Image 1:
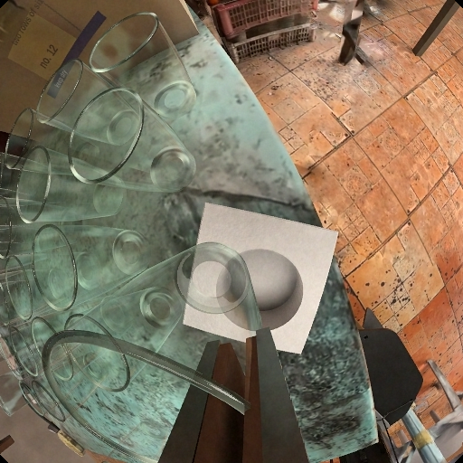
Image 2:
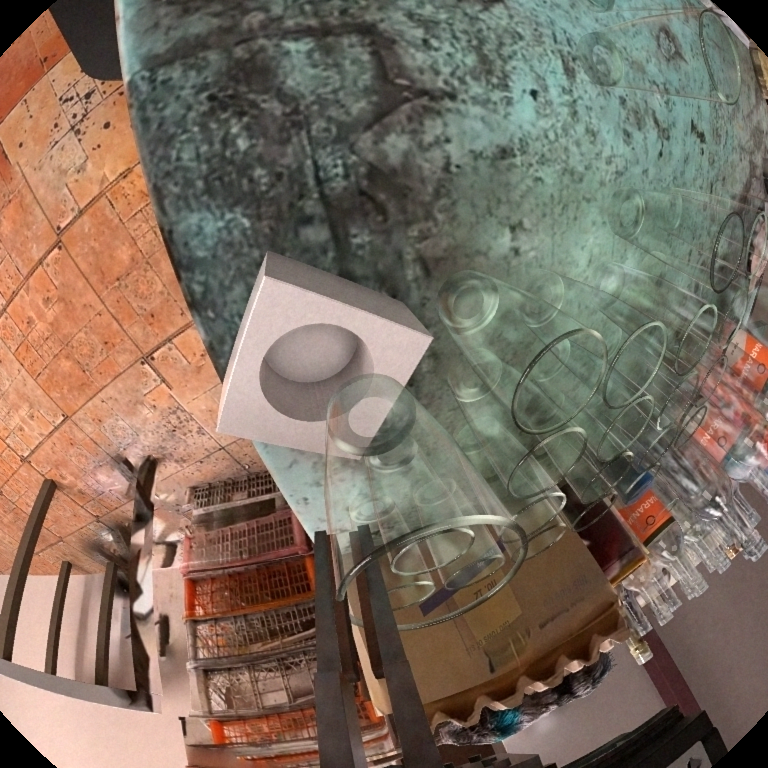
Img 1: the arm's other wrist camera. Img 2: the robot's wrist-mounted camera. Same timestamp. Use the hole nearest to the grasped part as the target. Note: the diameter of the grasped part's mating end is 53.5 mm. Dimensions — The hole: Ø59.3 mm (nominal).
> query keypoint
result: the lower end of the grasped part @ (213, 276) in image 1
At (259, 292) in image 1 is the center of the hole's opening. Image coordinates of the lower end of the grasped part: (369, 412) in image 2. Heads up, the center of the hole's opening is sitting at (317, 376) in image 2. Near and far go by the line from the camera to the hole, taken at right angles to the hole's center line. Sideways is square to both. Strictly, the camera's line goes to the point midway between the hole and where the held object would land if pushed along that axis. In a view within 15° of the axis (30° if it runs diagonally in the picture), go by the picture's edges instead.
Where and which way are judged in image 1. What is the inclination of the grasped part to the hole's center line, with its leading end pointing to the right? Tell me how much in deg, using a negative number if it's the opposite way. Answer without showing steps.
-8
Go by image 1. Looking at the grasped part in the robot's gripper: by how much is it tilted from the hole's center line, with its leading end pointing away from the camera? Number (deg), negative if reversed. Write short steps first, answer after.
Leading end at (213, 276)
50 mm back along its center line: (193, 318)
If it were straight, that would be at (182, 302)
The difference has a component of 8.2 px further from the camera
At about 1.98 px/mm, that's 8.2 / 1.98 = 4.1 mm
Its back end leans asin(4.1 / 50) = 5° that way, so its leading end points nearer to the camera
So: -5
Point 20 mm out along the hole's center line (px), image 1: (257, 302)
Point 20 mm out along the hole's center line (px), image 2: (322, 400)
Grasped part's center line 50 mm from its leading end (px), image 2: (393, 472)
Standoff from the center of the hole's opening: 10.7 mm
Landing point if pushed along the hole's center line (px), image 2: (364, 400)
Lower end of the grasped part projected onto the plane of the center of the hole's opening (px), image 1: (217, 272)
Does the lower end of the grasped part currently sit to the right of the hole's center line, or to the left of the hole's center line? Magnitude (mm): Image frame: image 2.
Right, 20.1 mm
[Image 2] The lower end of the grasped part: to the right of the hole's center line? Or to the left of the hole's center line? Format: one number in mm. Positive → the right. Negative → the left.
20.1
